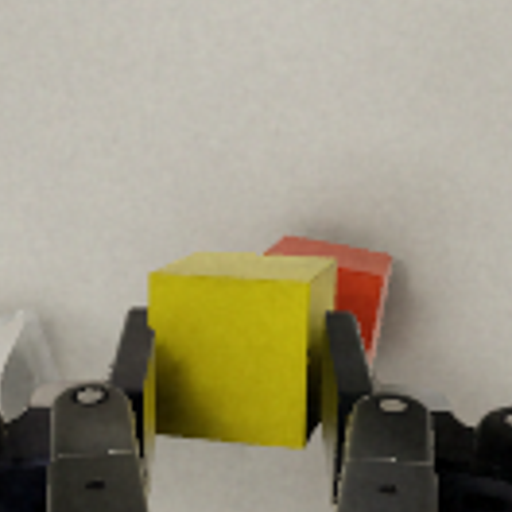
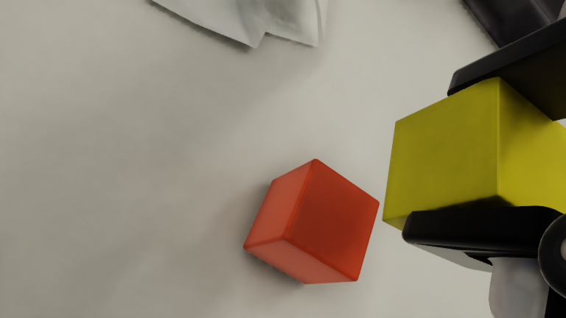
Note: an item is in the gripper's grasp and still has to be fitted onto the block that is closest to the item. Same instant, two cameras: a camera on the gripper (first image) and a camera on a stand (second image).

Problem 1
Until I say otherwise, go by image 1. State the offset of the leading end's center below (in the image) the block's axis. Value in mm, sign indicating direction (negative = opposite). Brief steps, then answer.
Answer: Leading end at [263, 326], block at [310, 324]
Gap along the axis ≈ 30.4 mm
Pushed straight on, it lands at [292, 296]
Its miss has a component of 28.0 px toward the top of the picture
Scale that way ≈ 4.12 px/mm
Offset = 28.0 / 4.12 = 6.8 mm
=> -6.8

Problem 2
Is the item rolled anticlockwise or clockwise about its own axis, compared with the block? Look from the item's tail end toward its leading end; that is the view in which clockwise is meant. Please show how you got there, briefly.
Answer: Across its leading end, its midline runs from [262, 397] to [265, 254]
Matched to the block, that would run from [252, 395] to [275, 255]
So it's rolled about 8° anticlockwise
=> Anticlockwise
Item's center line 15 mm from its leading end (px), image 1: [246, 343]
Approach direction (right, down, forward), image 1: [0.16, -0.23, 0.96]
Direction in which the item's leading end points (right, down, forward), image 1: [0.17, -0.20, 0.97]
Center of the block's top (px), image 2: [337, 217]
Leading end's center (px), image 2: [428, 191]
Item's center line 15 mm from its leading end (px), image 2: [478, 178]
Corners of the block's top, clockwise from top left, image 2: [316, 155], [382, 201], [359, 282], [283, 237]
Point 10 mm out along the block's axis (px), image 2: [357, 212]
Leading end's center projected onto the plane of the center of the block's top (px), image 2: [355, 212]

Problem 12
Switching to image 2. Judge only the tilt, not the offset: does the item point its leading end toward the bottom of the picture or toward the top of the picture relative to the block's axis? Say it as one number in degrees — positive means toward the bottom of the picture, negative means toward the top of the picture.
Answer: -1
